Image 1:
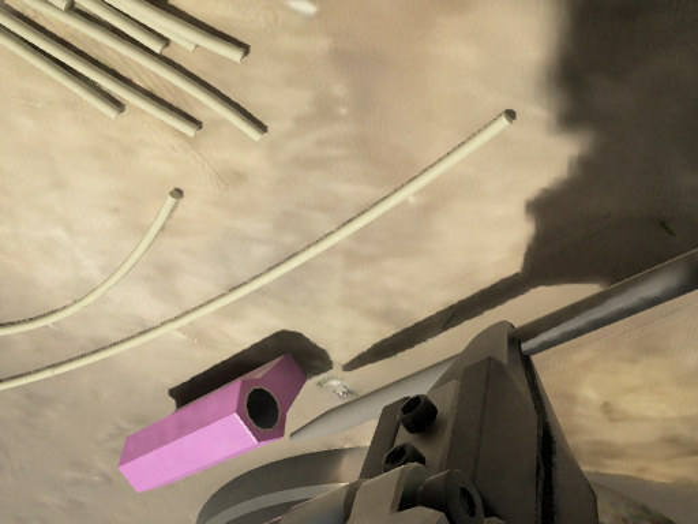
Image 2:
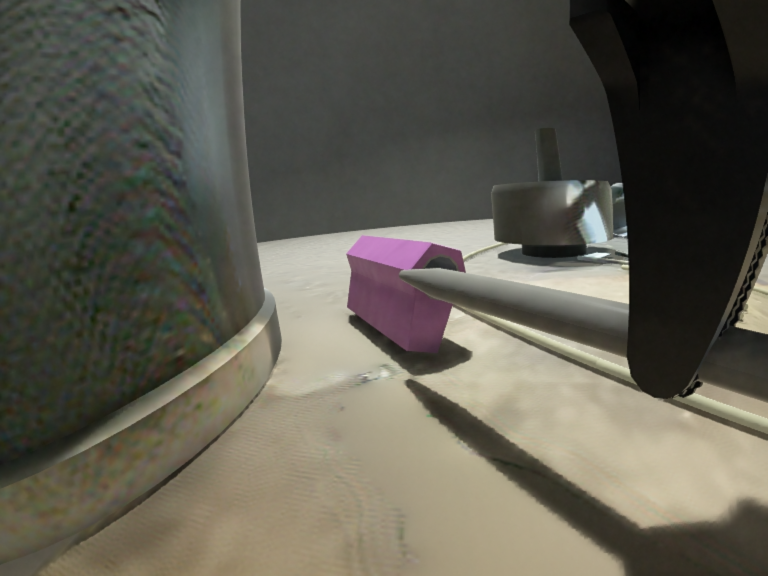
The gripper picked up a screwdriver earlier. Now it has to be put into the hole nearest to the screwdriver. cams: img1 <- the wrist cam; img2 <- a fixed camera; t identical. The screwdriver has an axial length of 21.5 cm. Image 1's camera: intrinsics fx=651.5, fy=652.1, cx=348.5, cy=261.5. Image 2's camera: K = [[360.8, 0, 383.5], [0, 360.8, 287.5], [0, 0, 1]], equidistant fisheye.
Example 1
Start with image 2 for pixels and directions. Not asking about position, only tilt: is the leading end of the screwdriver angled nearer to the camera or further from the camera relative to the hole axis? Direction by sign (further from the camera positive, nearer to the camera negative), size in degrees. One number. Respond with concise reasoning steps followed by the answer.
If it were straight, the screwdriver would be seen about 27° from end-on
It's seen about 28° from end-on
Its back end leans 28 - 27 = 1° further from the camera, so its leading end points nearer to the camera
Final answer: -1
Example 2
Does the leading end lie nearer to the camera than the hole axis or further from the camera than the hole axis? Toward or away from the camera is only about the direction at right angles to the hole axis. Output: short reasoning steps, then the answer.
Image 2: leading end at (403, 275), hole at (440, 277)
Image 1: leading end at (292, 438), hole at (263, 408)
Let g be the gap along the axis, d the offset away from image 2's camera, and s the offset downward in image 2
s ≈ 1.9 mm
In image 2 it looks -8.3 mm out along the axis: 0.54 g + 0.84 d - 0.02 s = -8.3
In image 1 it looks 3.8 mm out along the axis: 0.71 g - 0.18 d + 0.68 s = 3.8
Solving: g = 0.9 mm, d = -10.4 mm
Final answer: nearer
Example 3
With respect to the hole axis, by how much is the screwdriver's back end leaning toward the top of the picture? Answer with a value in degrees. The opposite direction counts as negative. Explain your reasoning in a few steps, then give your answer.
Leading end at (403, 275)
50 mm back along its center line: (596, 322)
If it were straight, that would be at (588, 334)
The difference has a component of 13.9 px toward the top of the picture
At about 8.5 px/mm, that's 13.9 / 8.5 = 1.6 mm
Its back end leans asin(1.6 / 50) = 2° that way, so its leading end points toward the bottom of the picture
Final answer: +2
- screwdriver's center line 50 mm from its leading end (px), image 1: (455, 370)
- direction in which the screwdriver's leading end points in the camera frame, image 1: [-0.71, 0.43, 0.56]
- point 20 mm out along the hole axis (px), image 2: (492, 291)
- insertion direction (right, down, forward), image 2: [-0.39, -0.17, 0.91]
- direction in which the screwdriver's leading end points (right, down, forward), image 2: [-0.42, -0.14, 0.90]
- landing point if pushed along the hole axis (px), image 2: (401, 274)
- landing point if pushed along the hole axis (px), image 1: (290, 439)
